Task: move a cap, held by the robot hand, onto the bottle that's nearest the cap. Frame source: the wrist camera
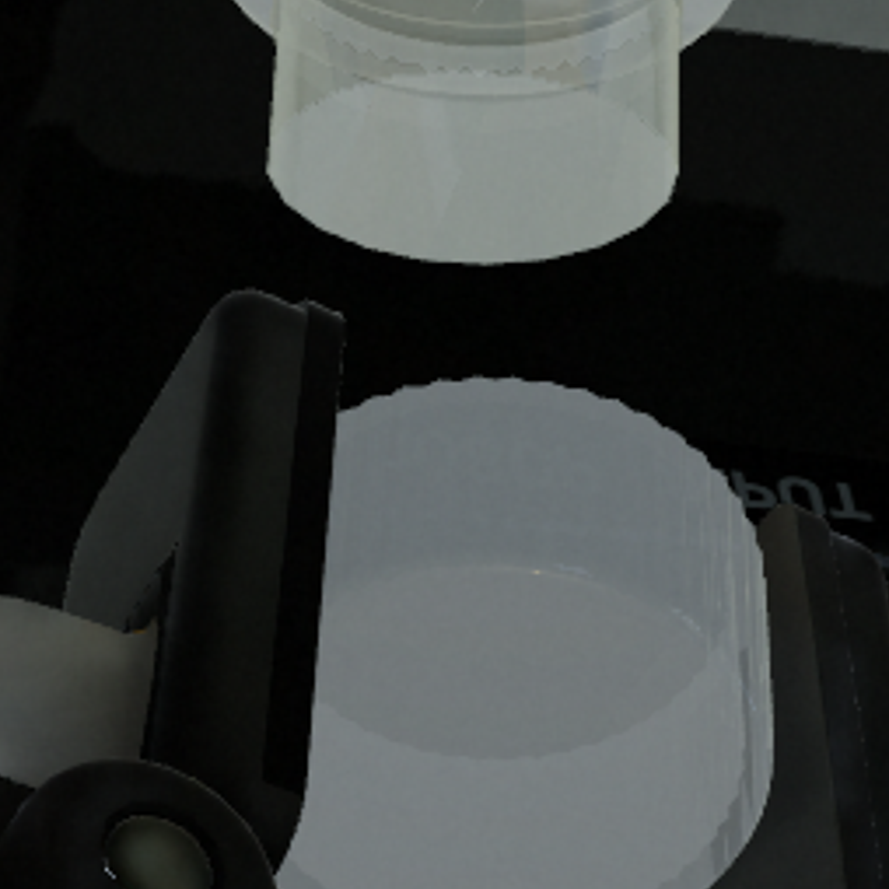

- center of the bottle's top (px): (472, 173)
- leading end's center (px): (494, 587)
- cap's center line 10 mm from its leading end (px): (490, 724)
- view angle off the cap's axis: 43°
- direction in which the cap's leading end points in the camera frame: [0.01, -0.48, 0.88]
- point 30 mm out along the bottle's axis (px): (454, 679)
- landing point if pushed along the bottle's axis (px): (505, 179)

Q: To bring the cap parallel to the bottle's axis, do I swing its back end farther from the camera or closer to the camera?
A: farther

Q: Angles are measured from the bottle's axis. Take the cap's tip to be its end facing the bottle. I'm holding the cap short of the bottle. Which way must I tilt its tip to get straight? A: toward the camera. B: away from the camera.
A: A
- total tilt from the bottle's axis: 27°
